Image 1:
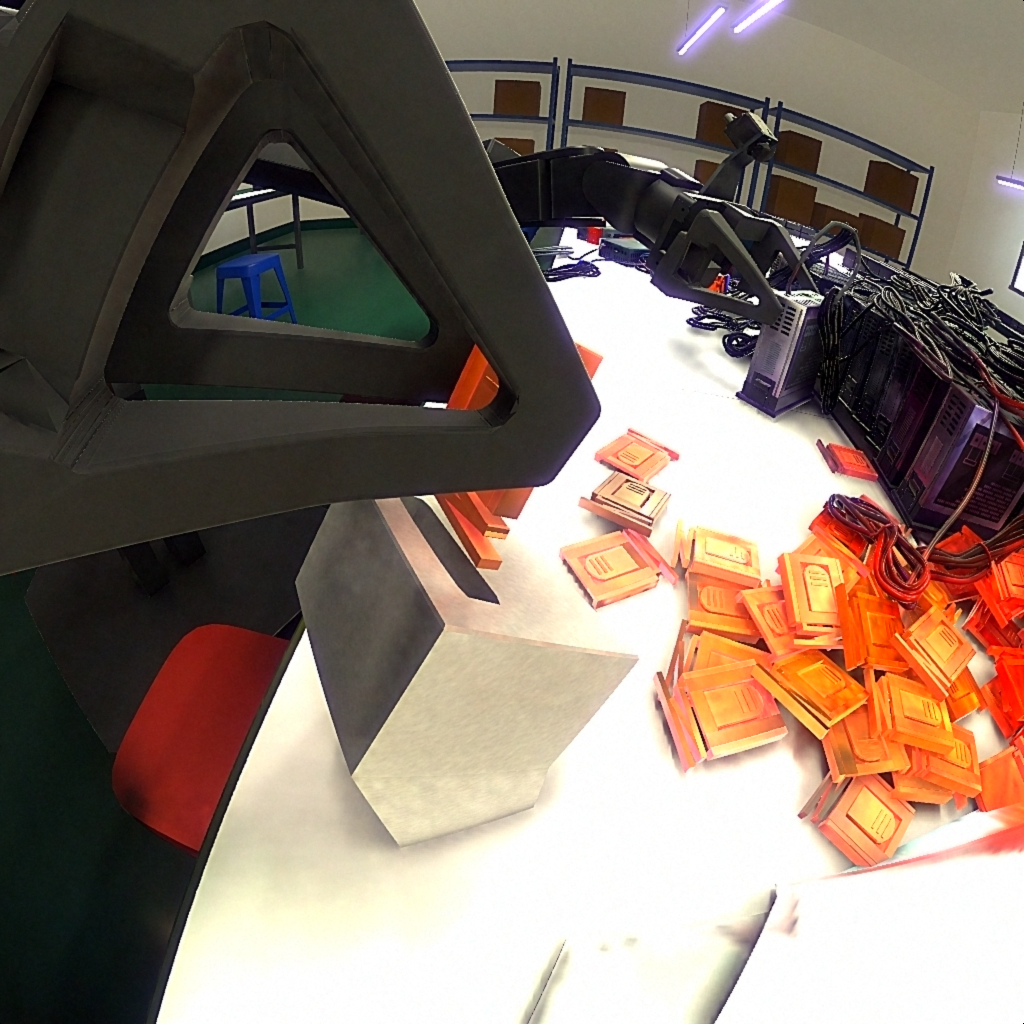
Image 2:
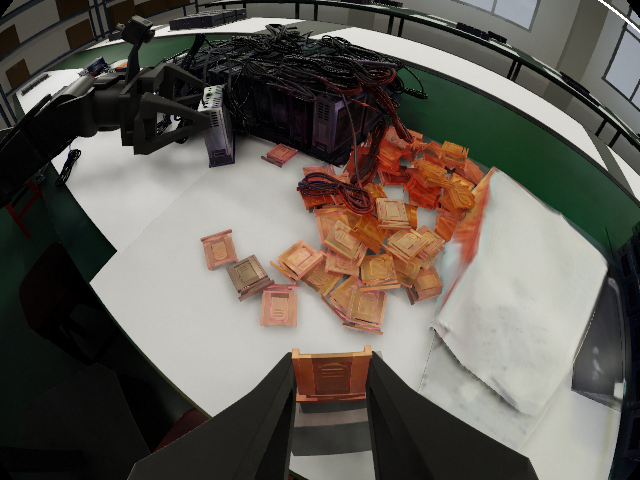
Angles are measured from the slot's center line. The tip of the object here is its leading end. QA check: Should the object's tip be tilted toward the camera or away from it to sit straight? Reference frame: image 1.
The tip should be tilted 10° toward the camera.
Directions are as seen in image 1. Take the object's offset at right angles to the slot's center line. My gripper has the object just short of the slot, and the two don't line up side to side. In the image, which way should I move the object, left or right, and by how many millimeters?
Right, 1 mm
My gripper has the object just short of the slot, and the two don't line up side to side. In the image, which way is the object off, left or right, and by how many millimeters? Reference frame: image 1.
Left, 1 mm
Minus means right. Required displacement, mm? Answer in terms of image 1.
-1 mm
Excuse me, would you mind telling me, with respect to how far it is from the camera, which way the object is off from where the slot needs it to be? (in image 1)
Too far from the camera
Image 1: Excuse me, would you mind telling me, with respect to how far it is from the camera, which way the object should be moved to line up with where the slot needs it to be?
Nearer the camera
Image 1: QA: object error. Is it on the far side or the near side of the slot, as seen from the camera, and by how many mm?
Far side, 1 mm
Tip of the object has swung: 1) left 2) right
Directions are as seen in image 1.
2
